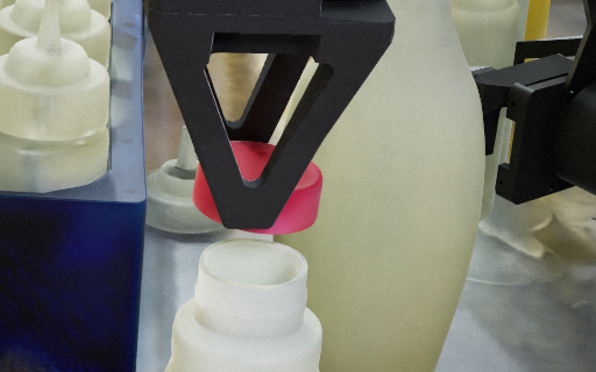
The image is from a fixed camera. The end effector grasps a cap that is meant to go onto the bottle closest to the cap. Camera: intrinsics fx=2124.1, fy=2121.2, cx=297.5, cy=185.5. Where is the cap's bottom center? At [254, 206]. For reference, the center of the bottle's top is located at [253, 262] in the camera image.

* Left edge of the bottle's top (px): [198, 257]
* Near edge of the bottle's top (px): [251, 287]
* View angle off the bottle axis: 63 deg
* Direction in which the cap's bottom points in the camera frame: [-0.17, 0.90, 0.40]
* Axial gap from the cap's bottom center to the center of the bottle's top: 12 mm
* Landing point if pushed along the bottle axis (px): [251, 241]

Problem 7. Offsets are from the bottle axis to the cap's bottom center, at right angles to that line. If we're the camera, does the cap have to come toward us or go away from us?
toward us

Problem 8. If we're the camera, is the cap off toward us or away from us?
away from us
